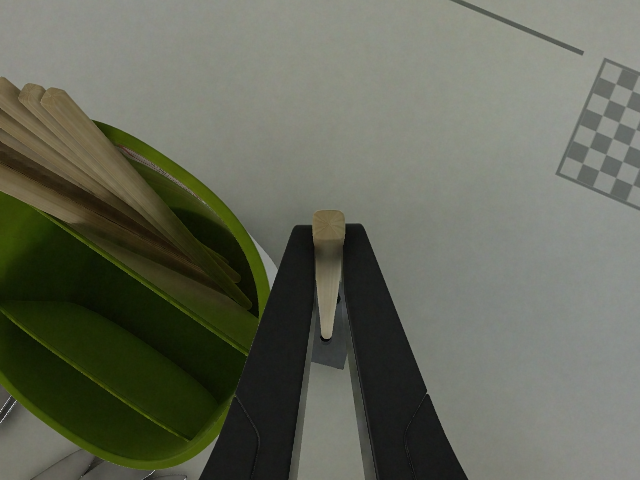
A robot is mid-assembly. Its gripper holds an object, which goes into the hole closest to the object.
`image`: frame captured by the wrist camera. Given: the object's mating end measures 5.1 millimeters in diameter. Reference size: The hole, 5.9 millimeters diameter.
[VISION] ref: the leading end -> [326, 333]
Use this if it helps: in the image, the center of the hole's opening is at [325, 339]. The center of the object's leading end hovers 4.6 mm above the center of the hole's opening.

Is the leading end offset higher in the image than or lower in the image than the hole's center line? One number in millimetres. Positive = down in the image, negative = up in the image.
-2.8
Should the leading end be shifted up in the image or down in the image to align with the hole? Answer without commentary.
Down
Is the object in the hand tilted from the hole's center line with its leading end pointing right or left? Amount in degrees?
0.3 deg right
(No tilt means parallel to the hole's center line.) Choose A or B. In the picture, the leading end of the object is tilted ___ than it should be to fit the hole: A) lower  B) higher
A
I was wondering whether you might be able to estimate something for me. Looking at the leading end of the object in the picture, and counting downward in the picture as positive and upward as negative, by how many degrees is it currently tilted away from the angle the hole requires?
+8.4°
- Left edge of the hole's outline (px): [319, 339]
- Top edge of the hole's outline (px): [325, 332]
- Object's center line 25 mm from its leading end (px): [326, 328]
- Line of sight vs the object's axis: 5.5 deg
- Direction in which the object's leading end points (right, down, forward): [0.01, 0.24, 0.97]
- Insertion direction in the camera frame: [0.00, 0.09, 1.00]
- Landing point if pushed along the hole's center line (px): [326, 333]
